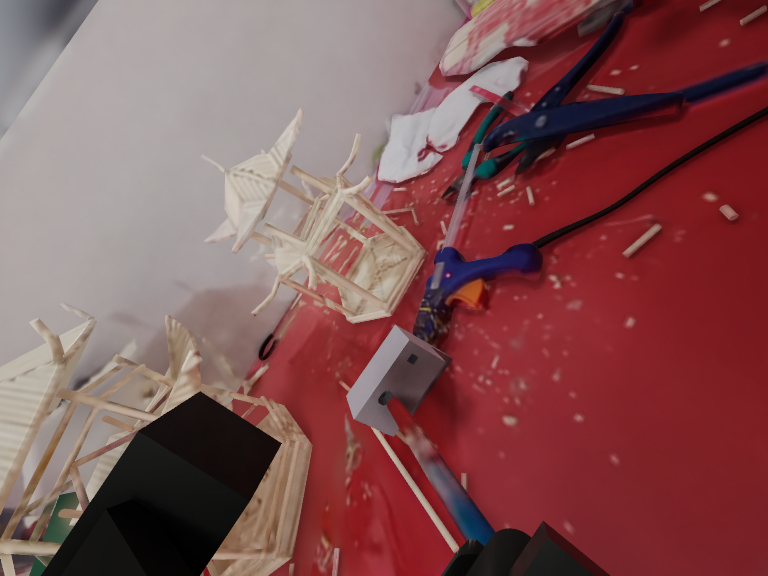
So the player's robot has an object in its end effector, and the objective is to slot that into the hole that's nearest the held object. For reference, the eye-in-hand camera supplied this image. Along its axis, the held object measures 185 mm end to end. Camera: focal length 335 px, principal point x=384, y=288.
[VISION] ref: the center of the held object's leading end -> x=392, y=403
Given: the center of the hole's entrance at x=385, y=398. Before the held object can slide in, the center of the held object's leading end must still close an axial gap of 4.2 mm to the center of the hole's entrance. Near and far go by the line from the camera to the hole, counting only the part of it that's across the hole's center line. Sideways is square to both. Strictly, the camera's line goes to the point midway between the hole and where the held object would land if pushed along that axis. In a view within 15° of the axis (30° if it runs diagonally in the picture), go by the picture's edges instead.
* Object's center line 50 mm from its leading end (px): x=427, y=452
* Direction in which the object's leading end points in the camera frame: [-0.37, -0.27, 0.89]
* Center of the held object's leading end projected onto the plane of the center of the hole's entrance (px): x=391, y=400
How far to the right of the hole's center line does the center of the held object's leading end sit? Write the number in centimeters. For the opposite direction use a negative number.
0.28
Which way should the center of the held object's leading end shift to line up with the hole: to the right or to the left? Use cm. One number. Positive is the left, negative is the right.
0.28
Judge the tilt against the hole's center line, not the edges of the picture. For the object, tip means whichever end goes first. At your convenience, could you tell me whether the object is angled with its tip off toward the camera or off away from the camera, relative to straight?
Toward
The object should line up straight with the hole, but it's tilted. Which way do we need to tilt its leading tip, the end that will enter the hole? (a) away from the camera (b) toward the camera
a
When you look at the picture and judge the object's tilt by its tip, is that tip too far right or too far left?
The tip is too far left.
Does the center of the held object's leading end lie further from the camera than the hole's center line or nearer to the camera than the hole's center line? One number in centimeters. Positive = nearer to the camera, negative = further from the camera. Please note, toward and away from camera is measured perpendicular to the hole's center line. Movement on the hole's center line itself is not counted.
-0.39
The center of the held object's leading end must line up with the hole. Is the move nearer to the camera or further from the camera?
Nearer
